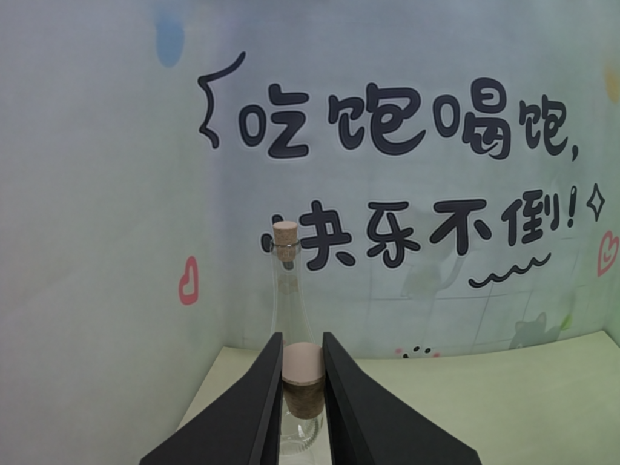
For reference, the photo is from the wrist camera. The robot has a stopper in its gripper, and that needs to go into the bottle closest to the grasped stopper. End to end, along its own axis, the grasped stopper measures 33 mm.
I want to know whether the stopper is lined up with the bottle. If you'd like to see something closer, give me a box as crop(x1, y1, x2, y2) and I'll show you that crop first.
crop(240, 315, 390, 465)
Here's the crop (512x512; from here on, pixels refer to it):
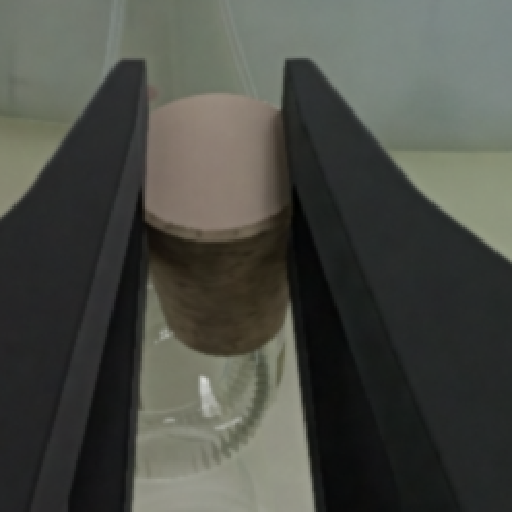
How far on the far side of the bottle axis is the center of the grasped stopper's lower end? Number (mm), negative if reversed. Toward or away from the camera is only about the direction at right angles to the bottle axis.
3.9
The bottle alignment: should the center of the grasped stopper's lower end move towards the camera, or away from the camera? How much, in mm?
towards, 3.9 mm
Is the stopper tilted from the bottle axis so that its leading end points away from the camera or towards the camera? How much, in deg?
away, 3°
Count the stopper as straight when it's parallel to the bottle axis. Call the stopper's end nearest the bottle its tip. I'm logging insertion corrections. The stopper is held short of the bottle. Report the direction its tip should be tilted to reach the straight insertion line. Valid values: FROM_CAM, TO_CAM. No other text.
TO_CAM
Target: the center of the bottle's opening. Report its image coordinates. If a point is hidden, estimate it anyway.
(151, 342)
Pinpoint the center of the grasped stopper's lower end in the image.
(225, 309)
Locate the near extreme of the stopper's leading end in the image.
(232, 360)
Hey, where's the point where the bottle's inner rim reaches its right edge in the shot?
(234, 336)
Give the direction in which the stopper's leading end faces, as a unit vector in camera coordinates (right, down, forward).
[0.02, 0.92, 0.38]
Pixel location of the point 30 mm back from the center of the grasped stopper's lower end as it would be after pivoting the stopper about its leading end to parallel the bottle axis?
(219, 166)
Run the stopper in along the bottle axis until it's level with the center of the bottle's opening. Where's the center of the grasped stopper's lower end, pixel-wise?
(226, 314)
